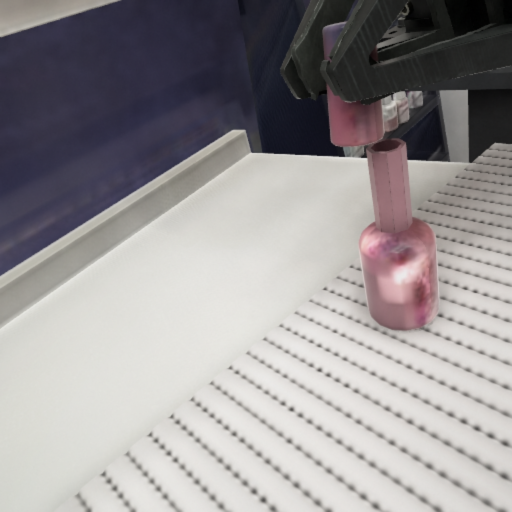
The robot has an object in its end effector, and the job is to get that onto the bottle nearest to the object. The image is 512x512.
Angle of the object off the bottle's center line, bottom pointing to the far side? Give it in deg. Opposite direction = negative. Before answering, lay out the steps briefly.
Bottom at [357, 140]
10 mm back along its center line: [355, 107]
If it were straight, that would be at [353, 108]
The difference has a component of 1.2 px to the far side
At about 1.03 px/mm, that's 1.2 / 1.03 = 1.2 mm
Its upper end leans asin(1.2 / 10) = 7° that way, so its bottom points to the near side
=> -7
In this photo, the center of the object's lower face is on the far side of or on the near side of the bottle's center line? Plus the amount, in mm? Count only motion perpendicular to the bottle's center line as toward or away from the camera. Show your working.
Bottom at [357, 140], bottle at [385, 145]
Gap along the axis ≈ 5.5 mm
Pushed straight on, it lands at [360, 156]
Its miss has a component of 6.5 px to the near side
Scale that way ≈ 1.21 px/mm
Offset = 6.5 / 1.21 = 5.4 mm
=> Near side, 5.4 mm
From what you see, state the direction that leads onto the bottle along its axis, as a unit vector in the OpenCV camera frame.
[0.24, 0.82, 0.52]
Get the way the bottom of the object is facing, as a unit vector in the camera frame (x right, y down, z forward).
[0.17, 0.89, 0.43]
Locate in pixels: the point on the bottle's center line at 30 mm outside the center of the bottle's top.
[375, 48]
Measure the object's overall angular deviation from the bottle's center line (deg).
7°
